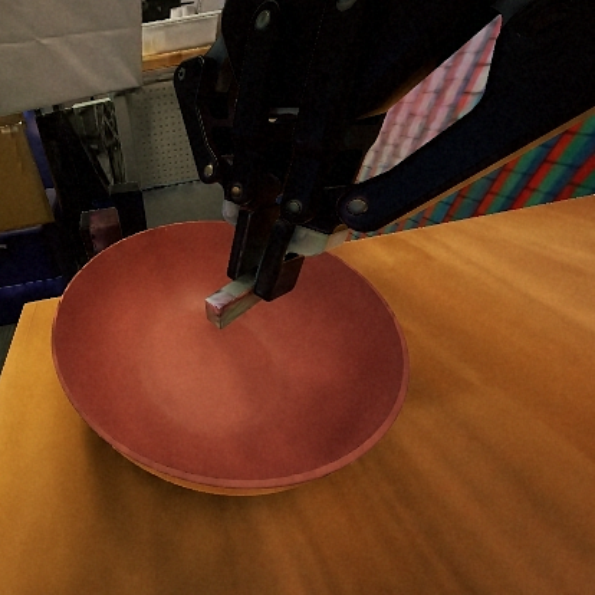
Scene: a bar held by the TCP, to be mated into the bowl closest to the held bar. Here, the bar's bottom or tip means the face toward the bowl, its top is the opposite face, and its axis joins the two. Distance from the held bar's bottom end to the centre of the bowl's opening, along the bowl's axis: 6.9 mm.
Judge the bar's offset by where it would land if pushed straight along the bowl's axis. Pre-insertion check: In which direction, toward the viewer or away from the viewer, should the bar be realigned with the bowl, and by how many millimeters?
Away from the viewer, 5 mm

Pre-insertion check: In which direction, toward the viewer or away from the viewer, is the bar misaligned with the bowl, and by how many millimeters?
Toward the viewer, 5 mm

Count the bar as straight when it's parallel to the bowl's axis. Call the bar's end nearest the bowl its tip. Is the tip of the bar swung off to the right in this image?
Yes.

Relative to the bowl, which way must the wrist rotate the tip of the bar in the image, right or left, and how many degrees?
Left, 3.9 degrees

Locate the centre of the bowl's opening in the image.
(202, 292)

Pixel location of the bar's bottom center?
(255, 294)

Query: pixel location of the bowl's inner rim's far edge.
(213, 221)

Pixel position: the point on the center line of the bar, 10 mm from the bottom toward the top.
(255, 279)

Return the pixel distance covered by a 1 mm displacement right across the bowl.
1.8

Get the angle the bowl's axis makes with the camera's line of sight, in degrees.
47.0

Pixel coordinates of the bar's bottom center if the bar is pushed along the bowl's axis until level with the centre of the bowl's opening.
(254, 304)

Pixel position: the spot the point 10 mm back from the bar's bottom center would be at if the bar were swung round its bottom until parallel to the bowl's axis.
(257, 278)
